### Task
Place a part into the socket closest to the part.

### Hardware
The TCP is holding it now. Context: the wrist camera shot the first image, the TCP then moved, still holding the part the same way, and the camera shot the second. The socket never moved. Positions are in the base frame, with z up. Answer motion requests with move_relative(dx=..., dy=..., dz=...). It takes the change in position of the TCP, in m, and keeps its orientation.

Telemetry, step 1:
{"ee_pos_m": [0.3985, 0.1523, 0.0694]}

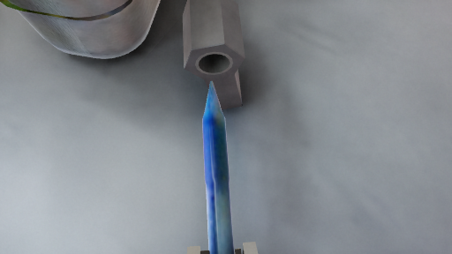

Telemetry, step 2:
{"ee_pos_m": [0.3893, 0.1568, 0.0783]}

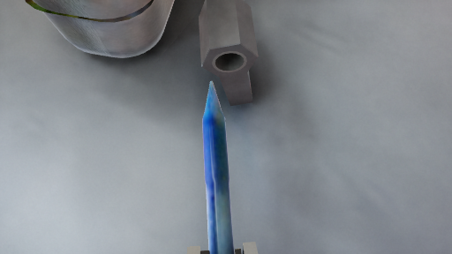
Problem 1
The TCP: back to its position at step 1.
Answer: move_relative(dx=0.0092, dy=-0.0045, dz=-0.0089)
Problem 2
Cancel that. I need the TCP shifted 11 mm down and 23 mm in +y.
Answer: move_relative(dx=0.0000, dy=0.0230, dz=-0.0110)
